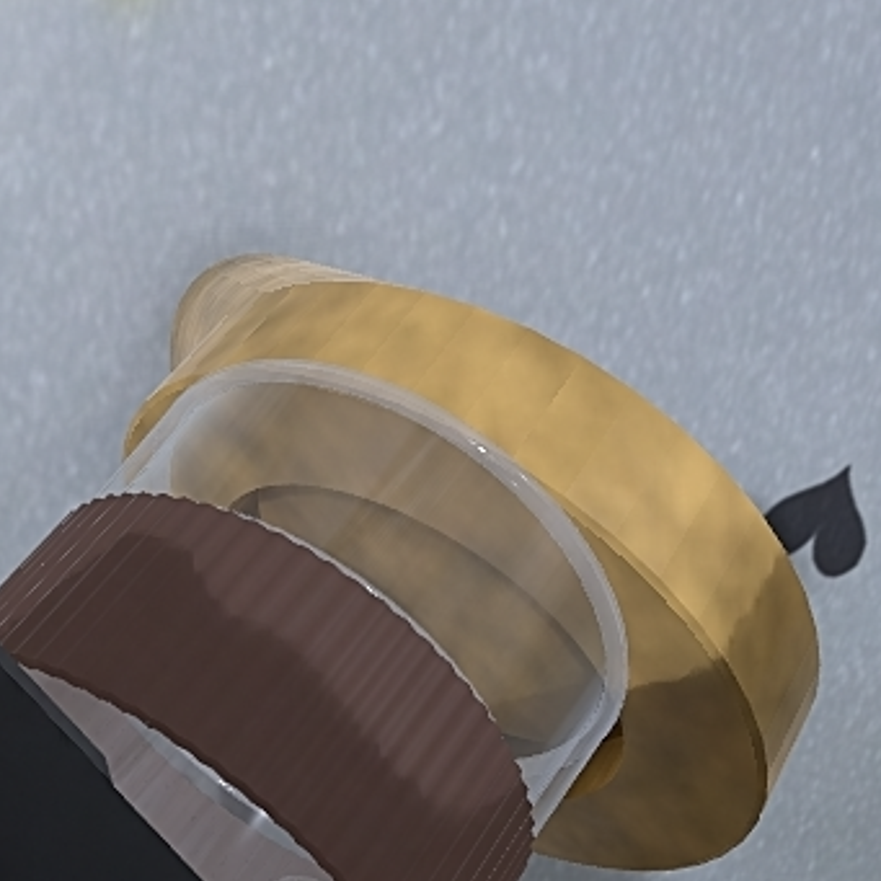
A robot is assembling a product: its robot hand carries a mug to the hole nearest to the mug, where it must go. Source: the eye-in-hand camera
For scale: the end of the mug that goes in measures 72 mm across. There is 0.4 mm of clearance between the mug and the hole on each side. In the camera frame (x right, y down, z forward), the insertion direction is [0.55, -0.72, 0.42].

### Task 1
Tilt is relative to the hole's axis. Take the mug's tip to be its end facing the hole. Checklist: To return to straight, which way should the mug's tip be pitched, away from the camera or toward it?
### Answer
The tip should be pitched 7° toward the camera.

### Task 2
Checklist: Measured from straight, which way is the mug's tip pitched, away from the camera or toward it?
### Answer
The tip is pitched 7° away from the camera.

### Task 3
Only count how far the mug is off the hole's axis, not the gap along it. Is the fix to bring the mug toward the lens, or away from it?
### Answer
Away from the lens, 27 mm.

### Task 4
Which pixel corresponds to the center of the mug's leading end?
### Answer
[373, 584]

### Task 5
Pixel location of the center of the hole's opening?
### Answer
[406, 654]

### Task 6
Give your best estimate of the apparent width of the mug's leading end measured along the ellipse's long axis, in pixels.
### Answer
541

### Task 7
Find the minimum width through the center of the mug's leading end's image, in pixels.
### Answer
317

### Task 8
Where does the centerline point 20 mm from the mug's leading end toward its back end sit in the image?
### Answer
[295, 687]

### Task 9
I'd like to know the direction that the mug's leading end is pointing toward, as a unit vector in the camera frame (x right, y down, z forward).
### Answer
[0.54, -0.66, 0.53]

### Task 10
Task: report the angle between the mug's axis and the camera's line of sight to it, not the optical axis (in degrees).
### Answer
55

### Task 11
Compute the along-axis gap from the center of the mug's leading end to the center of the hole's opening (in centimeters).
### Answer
0.8

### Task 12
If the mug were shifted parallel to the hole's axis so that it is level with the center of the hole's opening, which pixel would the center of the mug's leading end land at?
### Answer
[402, 545]

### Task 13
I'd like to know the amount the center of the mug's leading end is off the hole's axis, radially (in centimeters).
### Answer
2.9
